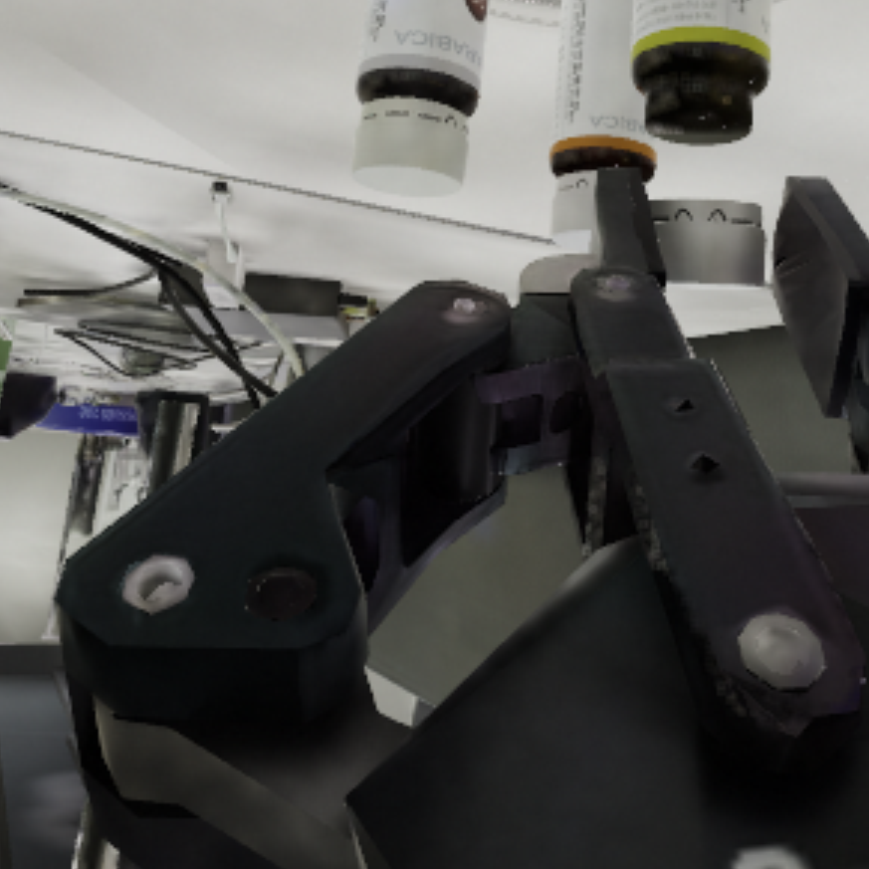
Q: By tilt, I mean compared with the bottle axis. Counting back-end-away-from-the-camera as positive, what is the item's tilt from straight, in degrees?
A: 10 degrees

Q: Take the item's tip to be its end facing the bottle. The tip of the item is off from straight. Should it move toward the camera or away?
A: away
